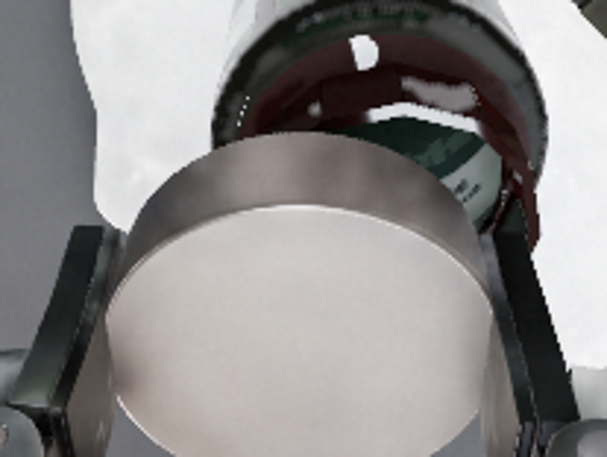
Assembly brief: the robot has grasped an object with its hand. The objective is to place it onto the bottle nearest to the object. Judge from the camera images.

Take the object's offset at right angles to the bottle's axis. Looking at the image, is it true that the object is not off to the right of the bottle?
Yes

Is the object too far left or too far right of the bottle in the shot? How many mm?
Left, 14.4 mm

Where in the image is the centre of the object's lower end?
(303, 286)

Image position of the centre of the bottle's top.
(393, 236)

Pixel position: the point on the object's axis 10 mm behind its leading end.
(302, 329)

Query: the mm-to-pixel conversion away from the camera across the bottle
5.0

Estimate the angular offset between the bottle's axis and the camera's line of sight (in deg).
36

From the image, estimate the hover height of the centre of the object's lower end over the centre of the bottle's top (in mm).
10.5

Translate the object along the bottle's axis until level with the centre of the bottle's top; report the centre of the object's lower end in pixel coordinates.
(303, 246)

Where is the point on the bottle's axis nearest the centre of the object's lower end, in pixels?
(399, 276)
